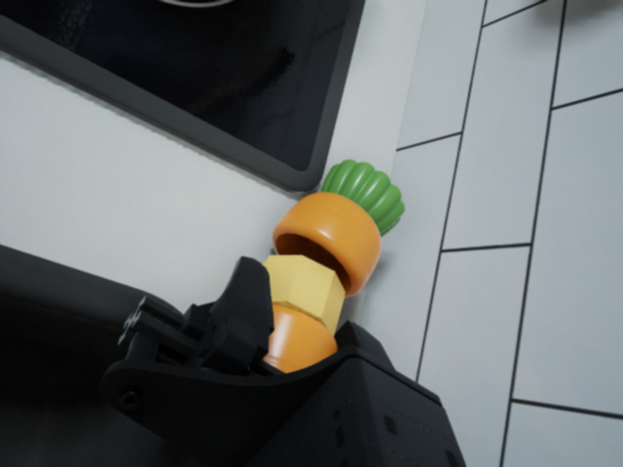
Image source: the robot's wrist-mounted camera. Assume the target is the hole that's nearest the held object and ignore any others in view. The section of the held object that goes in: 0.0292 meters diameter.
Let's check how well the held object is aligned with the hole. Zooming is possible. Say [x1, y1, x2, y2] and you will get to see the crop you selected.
[190, 200, 410, 420]
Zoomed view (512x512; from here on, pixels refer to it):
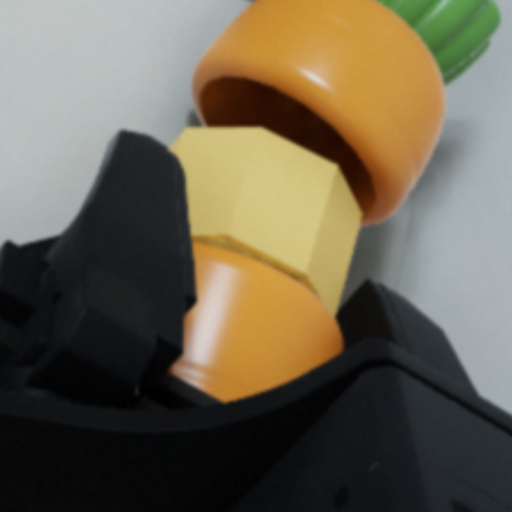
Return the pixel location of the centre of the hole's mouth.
[285, 150]
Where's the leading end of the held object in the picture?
[258, 188]
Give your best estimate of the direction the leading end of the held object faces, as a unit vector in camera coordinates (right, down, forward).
[0.26, -0.77, 0.59]
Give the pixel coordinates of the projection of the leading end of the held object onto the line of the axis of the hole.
[264, 178]
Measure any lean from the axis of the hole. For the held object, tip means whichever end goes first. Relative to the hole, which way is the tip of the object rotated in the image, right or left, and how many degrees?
Left, 16 degrees
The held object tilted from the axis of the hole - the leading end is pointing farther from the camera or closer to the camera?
farther
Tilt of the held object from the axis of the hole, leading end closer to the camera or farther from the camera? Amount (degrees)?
9° farther
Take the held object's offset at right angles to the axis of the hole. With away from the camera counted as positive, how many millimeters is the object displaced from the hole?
4.2 mm
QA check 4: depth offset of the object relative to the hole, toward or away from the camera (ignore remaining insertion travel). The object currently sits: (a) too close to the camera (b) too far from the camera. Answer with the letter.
b
